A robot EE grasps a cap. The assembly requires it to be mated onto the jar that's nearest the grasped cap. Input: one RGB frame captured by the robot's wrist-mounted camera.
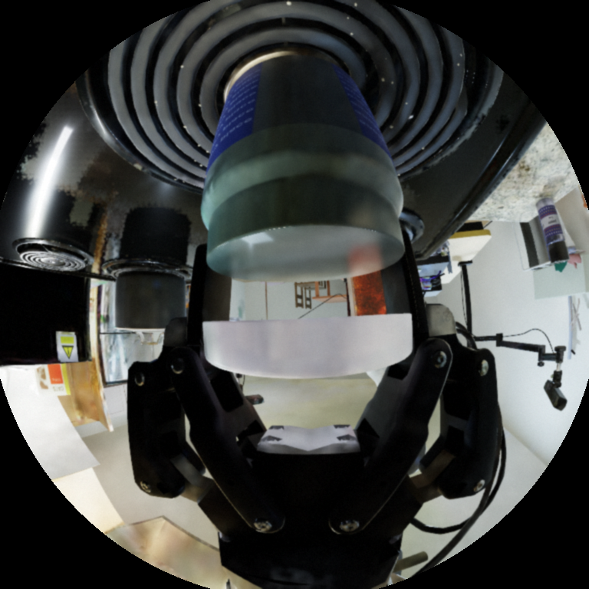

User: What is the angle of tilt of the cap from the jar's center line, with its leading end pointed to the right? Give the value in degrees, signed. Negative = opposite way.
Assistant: +1
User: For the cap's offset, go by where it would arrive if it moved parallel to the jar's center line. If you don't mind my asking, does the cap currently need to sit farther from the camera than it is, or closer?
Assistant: closer
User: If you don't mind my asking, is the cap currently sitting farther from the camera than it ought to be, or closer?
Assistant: farther
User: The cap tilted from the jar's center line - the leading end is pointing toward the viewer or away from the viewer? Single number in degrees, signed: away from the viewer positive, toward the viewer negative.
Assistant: +1
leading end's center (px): [306, 319]
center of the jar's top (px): [305, 266]
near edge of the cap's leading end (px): [305, 316]
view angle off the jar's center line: 76 degrees
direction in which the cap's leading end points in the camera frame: [-0.02, -0.99, 0.13]
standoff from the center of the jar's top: 0.016 m
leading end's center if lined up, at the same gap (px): [307, 319]
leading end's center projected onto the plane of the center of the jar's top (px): [304, 271]
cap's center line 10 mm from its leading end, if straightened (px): [307, 349]
